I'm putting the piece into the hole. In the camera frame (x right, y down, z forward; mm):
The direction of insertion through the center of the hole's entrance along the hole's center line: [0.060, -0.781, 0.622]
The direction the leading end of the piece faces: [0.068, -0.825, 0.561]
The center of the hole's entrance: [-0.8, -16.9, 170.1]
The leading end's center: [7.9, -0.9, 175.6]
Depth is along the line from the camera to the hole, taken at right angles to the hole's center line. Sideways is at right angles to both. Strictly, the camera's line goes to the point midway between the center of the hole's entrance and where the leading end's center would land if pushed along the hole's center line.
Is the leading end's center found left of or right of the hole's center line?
Right
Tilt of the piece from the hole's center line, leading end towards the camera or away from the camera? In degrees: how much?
Towards, 4 degrees
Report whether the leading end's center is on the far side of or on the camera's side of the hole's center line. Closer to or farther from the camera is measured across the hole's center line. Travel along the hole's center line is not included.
Far side
